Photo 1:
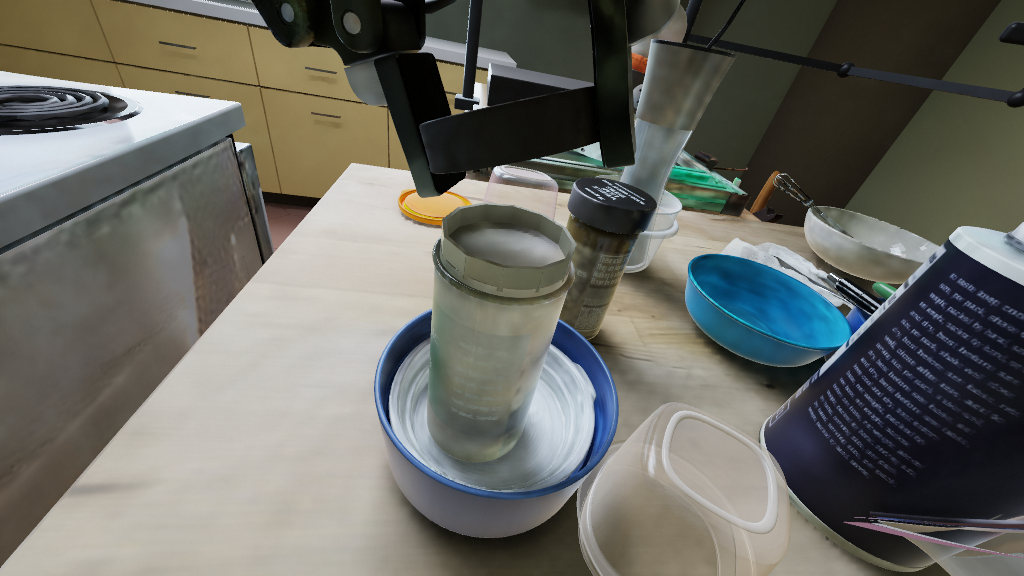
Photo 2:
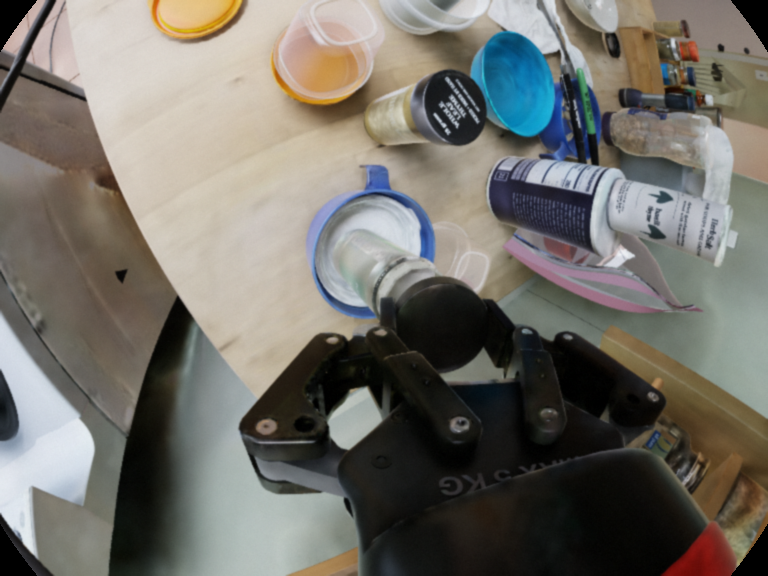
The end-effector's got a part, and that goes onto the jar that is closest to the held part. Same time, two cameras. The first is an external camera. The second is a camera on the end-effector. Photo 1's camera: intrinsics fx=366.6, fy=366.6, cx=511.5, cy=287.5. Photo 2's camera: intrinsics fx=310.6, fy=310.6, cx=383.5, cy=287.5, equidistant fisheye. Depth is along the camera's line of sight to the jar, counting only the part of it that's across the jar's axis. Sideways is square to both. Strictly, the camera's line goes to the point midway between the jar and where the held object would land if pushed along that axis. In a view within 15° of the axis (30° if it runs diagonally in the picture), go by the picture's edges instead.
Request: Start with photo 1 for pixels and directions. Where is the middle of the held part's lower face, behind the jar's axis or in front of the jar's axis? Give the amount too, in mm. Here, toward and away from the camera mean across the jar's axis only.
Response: 1 mm in front

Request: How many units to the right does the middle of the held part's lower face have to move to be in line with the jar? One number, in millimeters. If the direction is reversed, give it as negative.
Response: 2

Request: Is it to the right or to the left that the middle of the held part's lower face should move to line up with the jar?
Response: Right

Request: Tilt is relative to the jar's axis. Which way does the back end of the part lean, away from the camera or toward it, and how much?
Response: Away from the camera, 10 degrees.

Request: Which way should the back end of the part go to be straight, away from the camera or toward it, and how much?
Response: Toward the camera, 10 degrees.

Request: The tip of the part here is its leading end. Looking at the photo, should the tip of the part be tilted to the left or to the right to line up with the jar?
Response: To the left.
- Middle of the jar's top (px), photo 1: [509, 231]
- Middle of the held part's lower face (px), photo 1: [518, 153]
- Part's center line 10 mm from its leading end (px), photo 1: [511, 114]
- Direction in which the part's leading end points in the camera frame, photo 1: [0.19, 0.89, 0.41]
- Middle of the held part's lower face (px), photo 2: [438, 322]
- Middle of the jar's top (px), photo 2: [416, 300]
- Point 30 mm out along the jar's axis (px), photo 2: [446, 323]
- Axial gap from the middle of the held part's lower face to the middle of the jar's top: 25 mm
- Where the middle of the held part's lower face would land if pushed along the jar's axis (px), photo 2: [414, 303]
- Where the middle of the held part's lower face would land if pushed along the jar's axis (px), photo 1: [504, 231]
